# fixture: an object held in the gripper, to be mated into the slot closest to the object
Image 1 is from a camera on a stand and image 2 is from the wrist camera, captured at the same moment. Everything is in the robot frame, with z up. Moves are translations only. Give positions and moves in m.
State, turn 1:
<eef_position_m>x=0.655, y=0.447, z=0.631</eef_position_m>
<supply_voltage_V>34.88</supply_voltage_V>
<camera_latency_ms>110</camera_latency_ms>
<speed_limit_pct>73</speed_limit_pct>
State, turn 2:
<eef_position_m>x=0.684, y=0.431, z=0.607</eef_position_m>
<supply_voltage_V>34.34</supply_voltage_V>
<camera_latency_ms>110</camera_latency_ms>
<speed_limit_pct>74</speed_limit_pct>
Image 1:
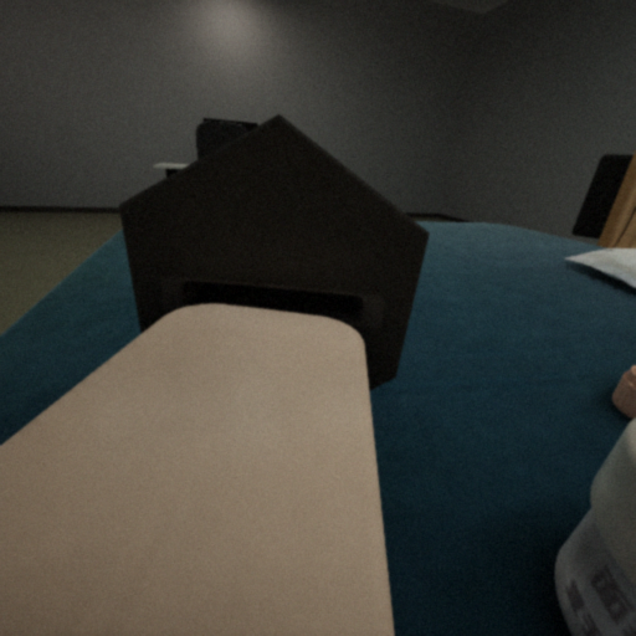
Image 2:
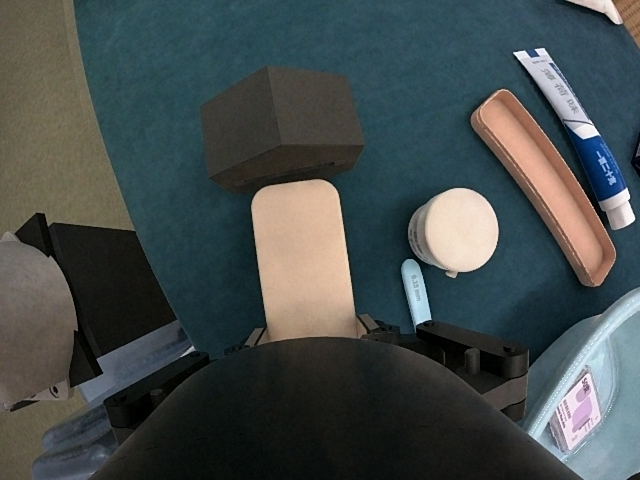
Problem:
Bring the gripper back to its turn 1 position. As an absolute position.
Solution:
x=0.655, y=0.447, z=0.631
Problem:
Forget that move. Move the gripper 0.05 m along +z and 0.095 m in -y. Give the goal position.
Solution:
x=0.684, y=0.336, z=0.657
